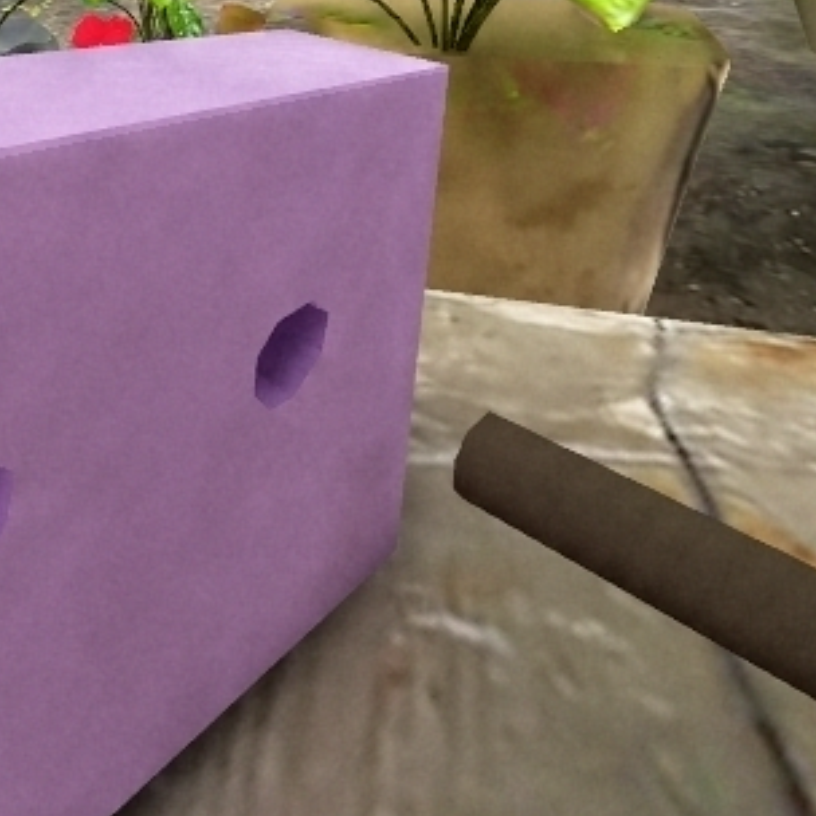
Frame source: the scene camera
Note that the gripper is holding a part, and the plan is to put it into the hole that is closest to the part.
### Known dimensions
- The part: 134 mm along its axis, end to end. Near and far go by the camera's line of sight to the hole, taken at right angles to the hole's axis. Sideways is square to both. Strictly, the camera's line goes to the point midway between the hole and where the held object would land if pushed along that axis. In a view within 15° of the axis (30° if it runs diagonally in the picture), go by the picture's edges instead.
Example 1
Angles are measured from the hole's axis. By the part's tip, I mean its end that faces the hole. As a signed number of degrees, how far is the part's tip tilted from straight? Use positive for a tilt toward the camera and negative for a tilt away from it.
-4°
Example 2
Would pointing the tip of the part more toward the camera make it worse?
No
